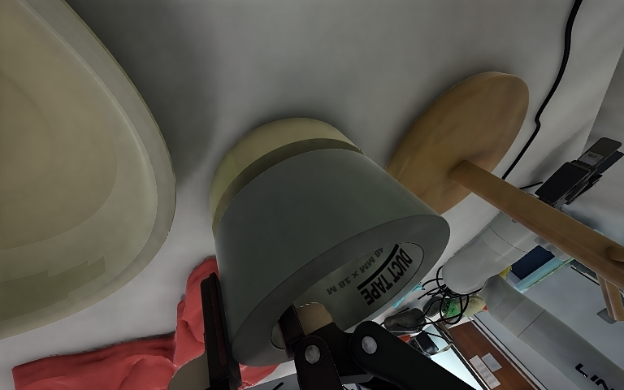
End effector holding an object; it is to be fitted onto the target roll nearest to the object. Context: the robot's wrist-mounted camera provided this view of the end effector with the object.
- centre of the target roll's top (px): (304, 217)
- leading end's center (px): (309, 228)
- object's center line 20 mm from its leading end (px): (325, 254)
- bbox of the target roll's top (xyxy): [213, 138, 374, 271]
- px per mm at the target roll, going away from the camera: 0.9
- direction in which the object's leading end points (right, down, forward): [-0.41, -0.60, 0.68]
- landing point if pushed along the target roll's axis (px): (299, 209)
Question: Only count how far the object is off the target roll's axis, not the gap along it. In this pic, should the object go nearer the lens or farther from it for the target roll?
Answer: Farther
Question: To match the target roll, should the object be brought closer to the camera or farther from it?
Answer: Farther
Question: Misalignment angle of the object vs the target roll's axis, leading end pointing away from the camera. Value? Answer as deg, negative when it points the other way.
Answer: 0
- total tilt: 0°
